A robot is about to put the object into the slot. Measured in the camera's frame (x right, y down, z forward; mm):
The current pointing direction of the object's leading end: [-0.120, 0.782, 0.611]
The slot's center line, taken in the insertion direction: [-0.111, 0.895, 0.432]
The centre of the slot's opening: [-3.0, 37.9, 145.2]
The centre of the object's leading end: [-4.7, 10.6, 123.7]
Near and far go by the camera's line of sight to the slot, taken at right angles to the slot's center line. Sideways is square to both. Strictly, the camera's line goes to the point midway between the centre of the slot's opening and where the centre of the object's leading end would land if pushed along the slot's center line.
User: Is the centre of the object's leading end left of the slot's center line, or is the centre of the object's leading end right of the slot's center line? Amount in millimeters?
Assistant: left, 5.1 mm
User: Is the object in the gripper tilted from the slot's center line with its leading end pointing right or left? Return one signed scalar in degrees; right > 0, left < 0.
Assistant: -1
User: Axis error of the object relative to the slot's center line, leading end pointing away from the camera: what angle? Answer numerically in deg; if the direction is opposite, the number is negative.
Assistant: +12
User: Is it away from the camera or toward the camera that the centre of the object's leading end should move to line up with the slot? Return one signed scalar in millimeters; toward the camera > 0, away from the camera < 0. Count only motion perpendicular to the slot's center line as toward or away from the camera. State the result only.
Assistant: -7.8
